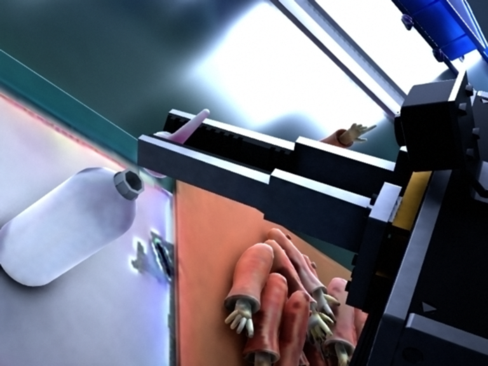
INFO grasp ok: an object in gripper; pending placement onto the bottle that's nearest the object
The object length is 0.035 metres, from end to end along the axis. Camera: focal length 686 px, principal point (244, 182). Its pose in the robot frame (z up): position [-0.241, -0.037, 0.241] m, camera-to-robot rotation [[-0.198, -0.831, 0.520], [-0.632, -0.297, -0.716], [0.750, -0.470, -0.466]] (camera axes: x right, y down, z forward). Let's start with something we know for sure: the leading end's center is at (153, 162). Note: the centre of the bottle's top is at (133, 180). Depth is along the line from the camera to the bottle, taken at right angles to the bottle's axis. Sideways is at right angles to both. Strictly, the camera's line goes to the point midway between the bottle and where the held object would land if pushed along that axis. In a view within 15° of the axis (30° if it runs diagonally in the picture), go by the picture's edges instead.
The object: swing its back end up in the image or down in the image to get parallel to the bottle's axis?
down
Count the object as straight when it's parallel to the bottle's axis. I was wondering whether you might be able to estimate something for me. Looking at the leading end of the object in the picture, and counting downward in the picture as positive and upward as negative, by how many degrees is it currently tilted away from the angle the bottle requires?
+7°
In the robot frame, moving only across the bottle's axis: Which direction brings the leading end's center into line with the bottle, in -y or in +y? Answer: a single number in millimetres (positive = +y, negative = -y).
-0.7
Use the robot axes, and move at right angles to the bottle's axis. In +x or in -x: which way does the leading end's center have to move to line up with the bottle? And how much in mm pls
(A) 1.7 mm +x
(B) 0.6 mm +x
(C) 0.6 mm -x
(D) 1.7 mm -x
D
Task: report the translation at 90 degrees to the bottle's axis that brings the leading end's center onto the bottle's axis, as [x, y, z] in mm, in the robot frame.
[-1.7, -0.7, 0.0]
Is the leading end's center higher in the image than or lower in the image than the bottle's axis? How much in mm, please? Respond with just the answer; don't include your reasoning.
higher, 1.7 mm
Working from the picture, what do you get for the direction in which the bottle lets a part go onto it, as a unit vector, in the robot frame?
[0.00, 0.00, -1.00]
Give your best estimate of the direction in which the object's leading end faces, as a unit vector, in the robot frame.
[-0.07, -0.10, -0.99]
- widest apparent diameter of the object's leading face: 40 px
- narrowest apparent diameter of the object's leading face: 22 px
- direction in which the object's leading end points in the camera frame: [-0.67, 0.55, 0.50]
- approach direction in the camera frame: [-0.75, 0.47, 0.47]
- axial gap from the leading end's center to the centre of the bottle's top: 13.2 mm
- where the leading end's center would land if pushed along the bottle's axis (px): (131, 177)
